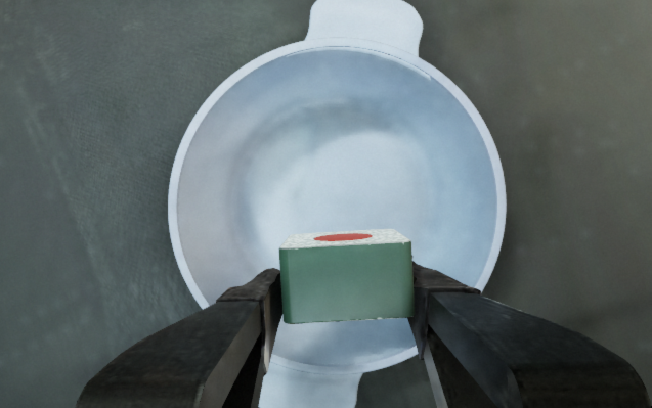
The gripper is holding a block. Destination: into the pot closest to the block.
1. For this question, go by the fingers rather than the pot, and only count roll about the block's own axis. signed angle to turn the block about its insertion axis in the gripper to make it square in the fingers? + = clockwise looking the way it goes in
+2°
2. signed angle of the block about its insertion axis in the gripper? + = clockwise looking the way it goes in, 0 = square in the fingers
-2°
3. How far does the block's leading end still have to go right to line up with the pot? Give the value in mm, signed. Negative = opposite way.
-2.5
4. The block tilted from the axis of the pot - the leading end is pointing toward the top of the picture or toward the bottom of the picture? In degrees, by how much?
0°
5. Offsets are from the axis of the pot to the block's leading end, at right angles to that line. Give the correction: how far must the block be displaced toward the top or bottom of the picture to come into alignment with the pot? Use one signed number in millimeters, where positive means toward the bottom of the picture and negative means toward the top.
-18.5 mm
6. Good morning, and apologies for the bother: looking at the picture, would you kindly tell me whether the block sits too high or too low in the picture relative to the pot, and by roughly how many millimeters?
Too low, by 18.5 mm
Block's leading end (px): [343, 260]
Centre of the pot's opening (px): [336, 208]
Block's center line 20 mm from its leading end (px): [345, 271]
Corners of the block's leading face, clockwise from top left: [290, 234], [392, 228], [395, 287], [294, 292]
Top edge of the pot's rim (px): [336, 45]
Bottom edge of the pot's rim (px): [335, 366]
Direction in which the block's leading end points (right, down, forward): [0.01, -0.04, 1.00]
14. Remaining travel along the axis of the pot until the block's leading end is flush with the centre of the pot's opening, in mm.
Unclear from nearly end-on: roughly 0 to 4 mm. A side view would settle it.
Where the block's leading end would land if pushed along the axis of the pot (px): [343, 260]
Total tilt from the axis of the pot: 1°
